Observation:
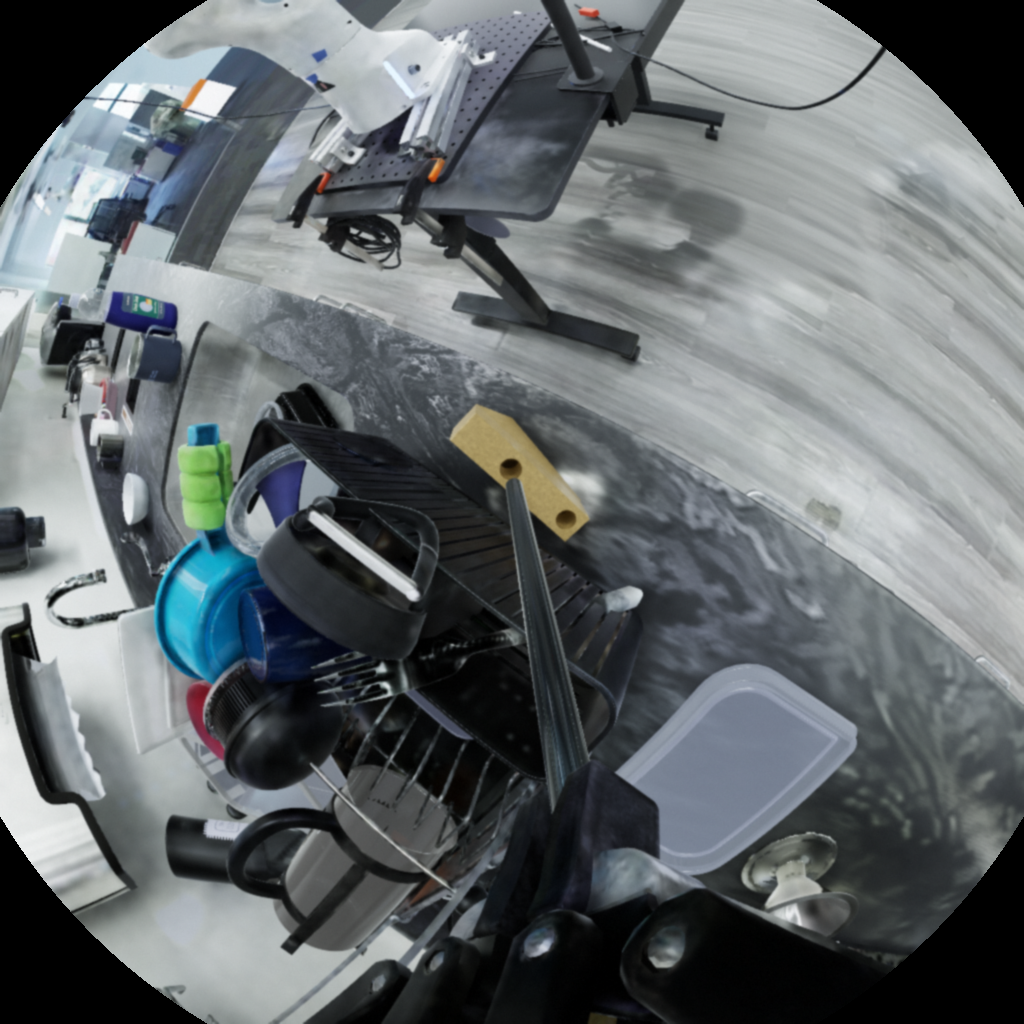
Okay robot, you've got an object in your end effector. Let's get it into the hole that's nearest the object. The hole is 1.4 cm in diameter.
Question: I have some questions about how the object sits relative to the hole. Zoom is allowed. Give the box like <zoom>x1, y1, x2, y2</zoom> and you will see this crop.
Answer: <zoom>470, 440, 570, 540</zoom>
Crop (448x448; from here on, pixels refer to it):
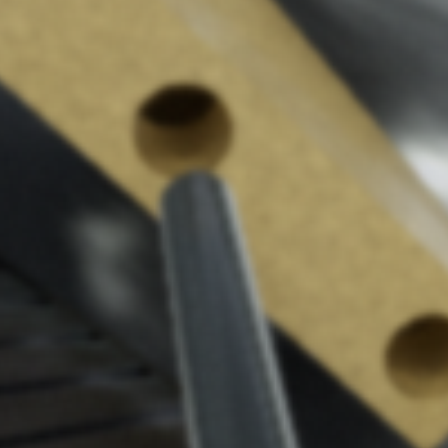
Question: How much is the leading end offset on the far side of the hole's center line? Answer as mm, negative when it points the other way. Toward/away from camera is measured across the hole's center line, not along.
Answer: 6.9
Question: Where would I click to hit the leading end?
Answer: (196, 206)
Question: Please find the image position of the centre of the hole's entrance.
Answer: (182, 131)
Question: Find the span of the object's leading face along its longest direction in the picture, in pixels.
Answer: 76 px
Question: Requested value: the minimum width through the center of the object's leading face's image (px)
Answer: 71 px
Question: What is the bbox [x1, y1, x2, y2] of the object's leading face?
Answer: [159, 170, 234, 242]
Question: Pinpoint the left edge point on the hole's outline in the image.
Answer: (132, 141)
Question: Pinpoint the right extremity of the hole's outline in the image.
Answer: (232, 122)
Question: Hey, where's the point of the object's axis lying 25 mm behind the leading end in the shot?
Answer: (210, 278)
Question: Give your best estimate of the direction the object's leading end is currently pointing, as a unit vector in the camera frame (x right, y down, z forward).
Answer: [-0.06, -0.40, 0.91]
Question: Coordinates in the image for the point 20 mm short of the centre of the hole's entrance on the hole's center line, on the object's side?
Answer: (192, 180)
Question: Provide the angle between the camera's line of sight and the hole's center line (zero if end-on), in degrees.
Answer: 18 degrees
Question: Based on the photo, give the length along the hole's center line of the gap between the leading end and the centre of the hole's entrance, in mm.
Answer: 11.3 mm
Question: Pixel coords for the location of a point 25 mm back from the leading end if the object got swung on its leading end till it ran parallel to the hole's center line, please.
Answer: (211, 278)
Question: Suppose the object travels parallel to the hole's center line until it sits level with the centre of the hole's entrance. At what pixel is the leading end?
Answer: (191, 178)
